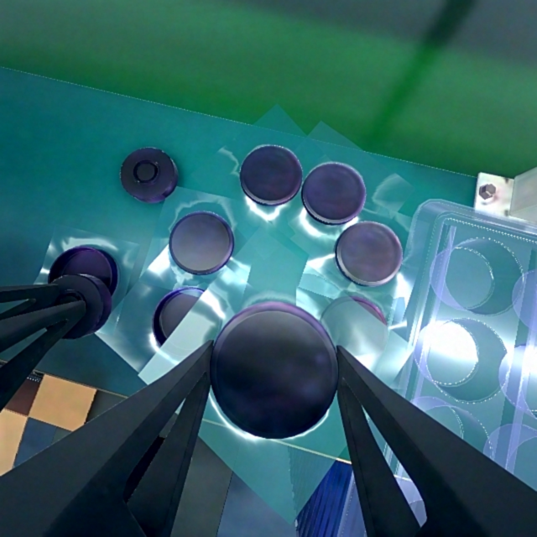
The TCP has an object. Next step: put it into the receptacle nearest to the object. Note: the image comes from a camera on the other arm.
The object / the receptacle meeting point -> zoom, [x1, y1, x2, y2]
[30, 180, 220, 370]
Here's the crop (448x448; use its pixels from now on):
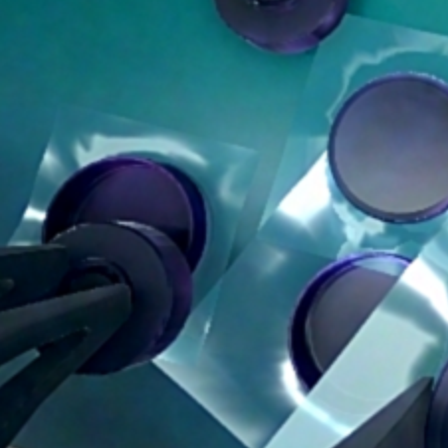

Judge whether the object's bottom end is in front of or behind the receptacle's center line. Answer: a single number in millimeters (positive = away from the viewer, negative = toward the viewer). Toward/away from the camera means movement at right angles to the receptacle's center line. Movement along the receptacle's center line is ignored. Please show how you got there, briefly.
Leading end at [125, 294], receptacle at [117, 230]
Gap along the axis ≈ 6.7 mm
Pushed straight in, it lands at [141, 293]
Its miss has a component of 29.2 px toward the viewer
Scale that way ≈ 2.48 px/mm
Offset = 29.2 / 2.48 = 11.8 mm
Final answer: -11.8
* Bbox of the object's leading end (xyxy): [55, 224, 196, 366]
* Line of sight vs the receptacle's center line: 44°
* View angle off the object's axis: 43°
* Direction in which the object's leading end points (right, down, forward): [0.01, 0.08, 1.00]
